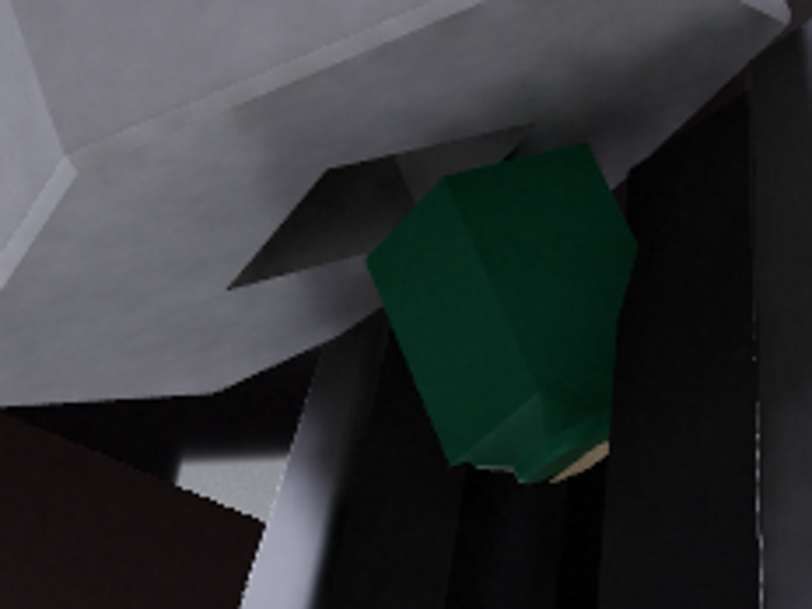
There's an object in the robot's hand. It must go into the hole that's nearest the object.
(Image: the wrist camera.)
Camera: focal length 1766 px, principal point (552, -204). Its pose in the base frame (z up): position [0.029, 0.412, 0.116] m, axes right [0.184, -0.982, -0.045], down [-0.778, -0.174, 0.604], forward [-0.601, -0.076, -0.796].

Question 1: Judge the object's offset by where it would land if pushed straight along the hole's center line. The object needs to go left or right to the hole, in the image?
Left

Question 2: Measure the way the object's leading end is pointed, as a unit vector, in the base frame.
[0.27, 0.52, -0.81]

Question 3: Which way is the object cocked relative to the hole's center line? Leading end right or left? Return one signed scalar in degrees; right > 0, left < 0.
0.5

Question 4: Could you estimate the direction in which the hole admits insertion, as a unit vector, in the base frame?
[0.27, 0.53, -0.81]

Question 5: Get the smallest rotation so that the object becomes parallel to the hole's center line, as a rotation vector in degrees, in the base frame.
[0, 0, 0]

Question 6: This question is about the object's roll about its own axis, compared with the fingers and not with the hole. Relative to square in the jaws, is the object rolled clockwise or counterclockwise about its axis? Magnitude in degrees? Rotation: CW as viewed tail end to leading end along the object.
counterclockwise, 21.4°
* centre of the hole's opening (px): (382, 205)
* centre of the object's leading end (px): (475, 200)
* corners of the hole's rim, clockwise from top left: (326, 169), (540, 120), (429, 236), (224, 291)
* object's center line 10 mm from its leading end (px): (572, 415)
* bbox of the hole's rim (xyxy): [224, 120, 540, 291]
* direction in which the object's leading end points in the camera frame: [-0.42, -0.79, 0.44]
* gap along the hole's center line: 1 mm
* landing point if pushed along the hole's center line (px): (464, 176)
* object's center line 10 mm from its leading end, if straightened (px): (574, 414)
